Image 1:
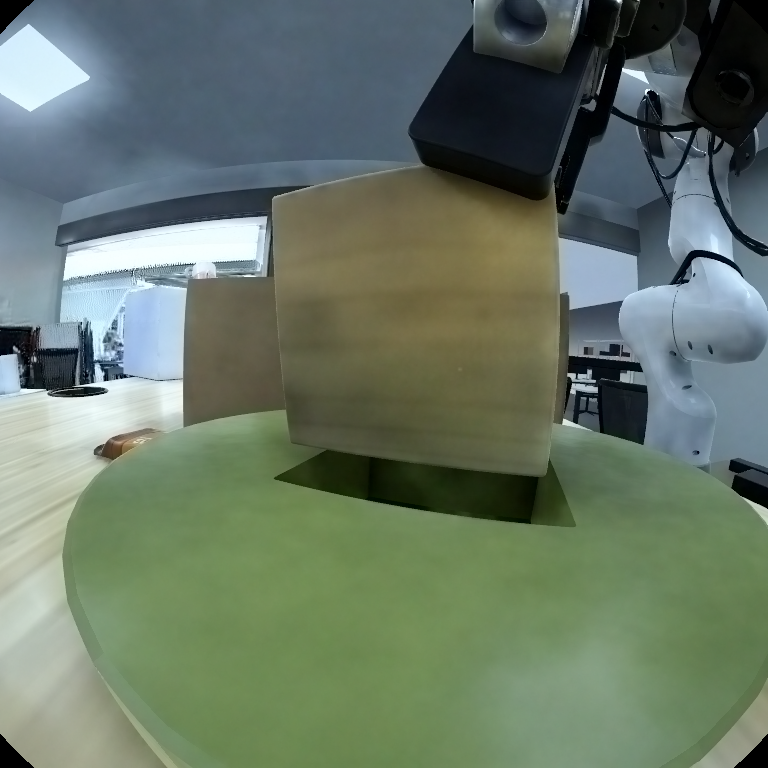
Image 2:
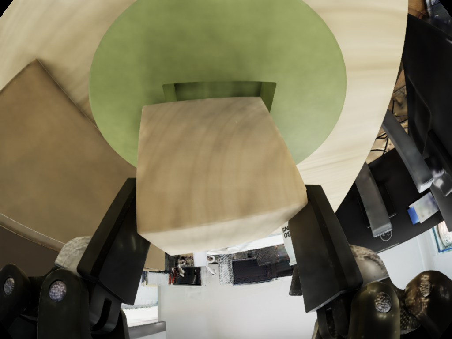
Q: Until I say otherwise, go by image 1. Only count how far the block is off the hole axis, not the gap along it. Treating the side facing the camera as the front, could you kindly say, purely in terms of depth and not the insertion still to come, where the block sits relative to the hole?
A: Behind it
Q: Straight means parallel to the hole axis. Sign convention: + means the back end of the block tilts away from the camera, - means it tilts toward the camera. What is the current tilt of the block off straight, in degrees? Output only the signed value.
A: -9
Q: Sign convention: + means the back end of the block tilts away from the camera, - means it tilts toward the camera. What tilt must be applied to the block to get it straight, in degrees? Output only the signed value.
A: +9
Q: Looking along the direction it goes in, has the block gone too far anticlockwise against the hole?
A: No
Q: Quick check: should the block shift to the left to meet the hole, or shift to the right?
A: It should shift to the right.
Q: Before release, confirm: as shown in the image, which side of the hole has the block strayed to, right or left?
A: Left
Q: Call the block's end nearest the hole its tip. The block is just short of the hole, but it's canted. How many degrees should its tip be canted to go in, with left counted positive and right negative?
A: +4°
